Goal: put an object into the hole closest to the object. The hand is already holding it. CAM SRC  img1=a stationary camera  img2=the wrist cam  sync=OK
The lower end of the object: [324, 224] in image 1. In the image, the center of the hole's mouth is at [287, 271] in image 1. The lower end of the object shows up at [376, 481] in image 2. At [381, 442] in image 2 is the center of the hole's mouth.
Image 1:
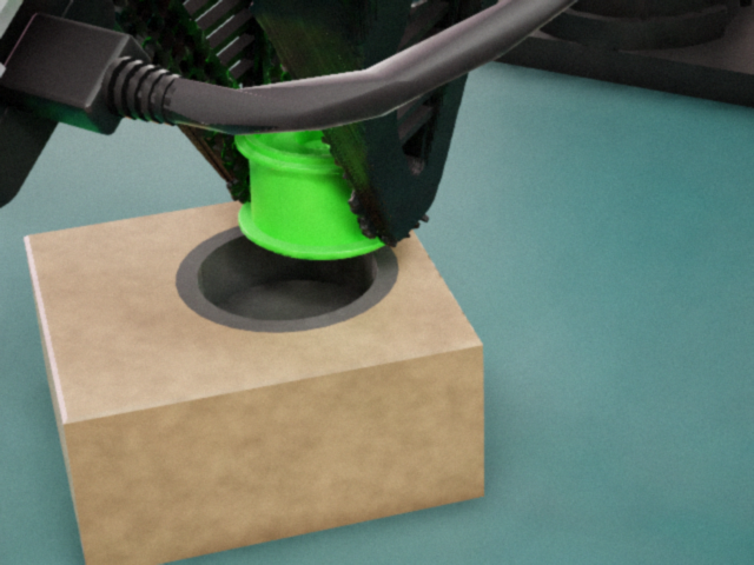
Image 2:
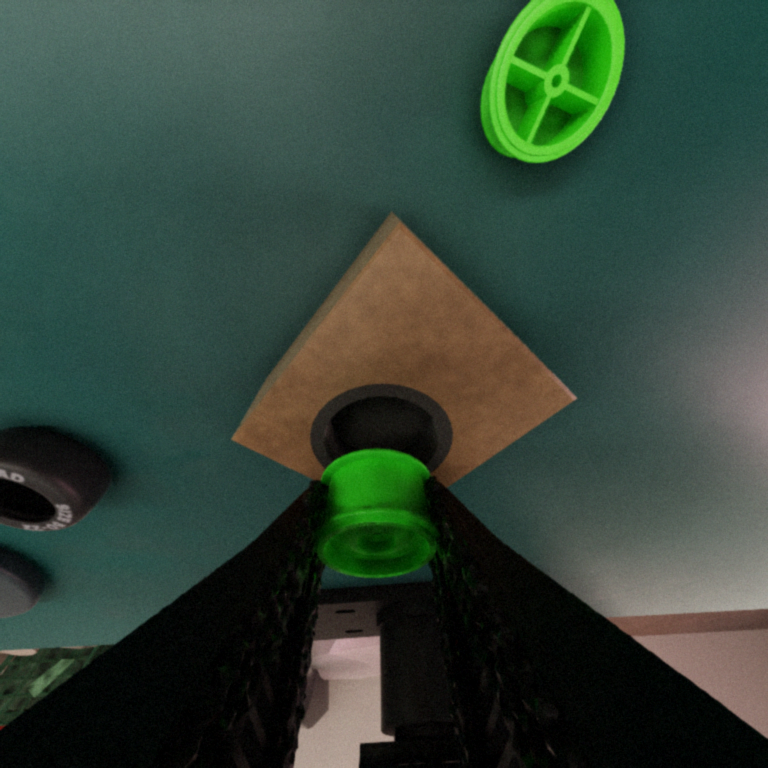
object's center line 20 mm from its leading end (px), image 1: [321, 133]
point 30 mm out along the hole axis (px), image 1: [277, 137]
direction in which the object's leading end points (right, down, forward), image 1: [0.01, 0.88, 0.48]
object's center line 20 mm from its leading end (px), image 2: [376, 546]
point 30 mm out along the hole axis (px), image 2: [384, 535]
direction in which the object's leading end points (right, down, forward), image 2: [-0.02, -0.59, 0.80]
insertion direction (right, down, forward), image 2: [-0.02, -0.55, 0.84]
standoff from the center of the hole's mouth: 6.1 mm
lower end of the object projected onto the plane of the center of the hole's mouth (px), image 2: [376, 466]
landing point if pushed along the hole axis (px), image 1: [325, 250]
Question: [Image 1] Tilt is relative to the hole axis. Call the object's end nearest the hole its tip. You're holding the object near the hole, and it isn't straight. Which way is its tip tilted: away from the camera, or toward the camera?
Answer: toward
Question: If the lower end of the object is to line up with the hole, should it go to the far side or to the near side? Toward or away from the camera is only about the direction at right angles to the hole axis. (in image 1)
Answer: near side
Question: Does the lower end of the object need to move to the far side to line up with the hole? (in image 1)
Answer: no
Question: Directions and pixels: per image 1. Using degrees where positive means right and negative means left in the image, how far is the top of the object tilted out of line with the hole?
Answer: 2°
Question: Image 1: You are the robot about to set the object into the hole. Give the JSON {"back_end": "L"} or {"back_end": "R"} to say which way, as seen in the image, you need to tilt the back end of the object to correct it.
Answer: {"back_end": "L"}
